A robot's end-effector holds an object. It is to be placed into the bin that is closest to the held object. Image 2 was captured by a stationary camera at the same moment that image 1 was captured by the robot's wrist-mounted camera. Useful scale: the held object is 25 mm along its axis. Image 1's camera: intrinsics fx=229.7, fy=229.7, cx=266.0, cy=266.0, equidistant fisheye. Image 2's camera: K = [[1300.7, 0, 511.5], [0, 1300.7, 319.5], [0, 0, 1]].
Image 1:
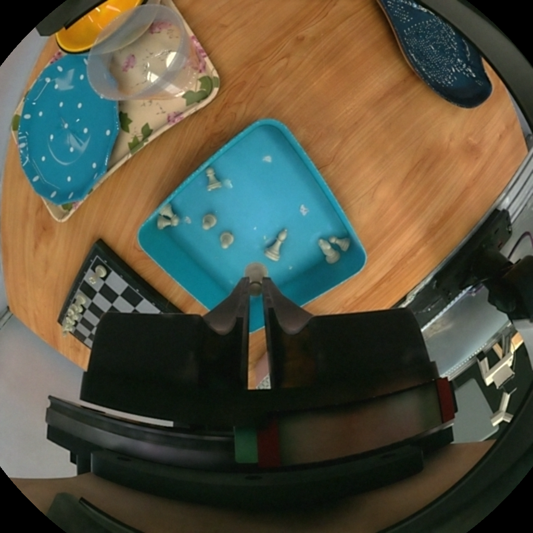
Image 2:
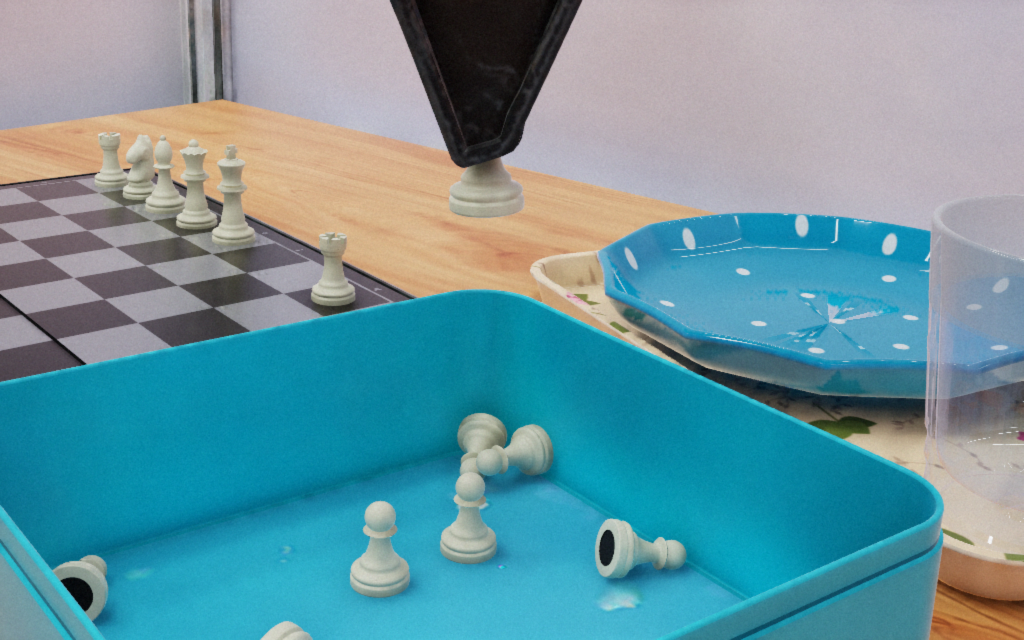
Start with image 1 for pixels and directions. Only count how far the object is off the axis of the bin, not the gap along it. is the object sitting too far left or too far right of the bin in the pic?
too far right
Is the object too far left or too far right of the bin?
right
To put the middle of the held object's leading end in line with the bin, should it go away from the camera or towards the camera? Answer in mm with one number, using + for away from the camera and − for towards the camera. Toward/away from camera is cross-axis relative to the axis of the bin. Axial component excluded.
14.2
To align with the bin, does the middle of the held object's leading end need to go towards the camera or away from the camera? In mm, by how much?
14.2 mm away
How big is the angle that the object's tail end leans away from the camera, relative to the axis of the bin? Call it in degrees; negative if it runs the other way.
3.5
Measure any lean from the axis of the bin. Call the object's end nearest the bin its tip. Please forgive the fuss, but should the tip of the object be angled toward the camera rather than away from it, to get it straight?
No
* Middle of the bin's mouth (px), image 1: x=253, y=249
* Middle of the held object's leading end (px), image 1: x=256, y=271
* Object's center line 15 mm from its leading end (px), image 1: x=255, y=285
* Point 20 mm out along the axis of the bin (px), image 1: x=252, y=260
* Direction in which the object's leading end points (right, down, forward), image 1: [-0.01, -0.57, 0.82]
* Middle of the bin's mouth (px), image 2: x=419, y=448
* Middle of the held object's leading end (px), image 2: x=486, y=208
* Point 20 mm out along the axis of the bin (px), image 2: x=420, y=369
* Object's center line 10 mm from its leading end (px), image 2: x=485, y=163
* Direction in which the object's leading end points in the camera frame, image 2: [0.02, 0.94, 0.33]
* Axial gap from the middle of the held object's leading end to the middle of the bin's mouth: 59.8 mm
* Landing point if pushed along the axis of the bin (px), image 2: x=478, y=458
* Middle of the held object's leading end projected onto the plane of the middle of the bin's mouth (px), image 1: x=257, y=236
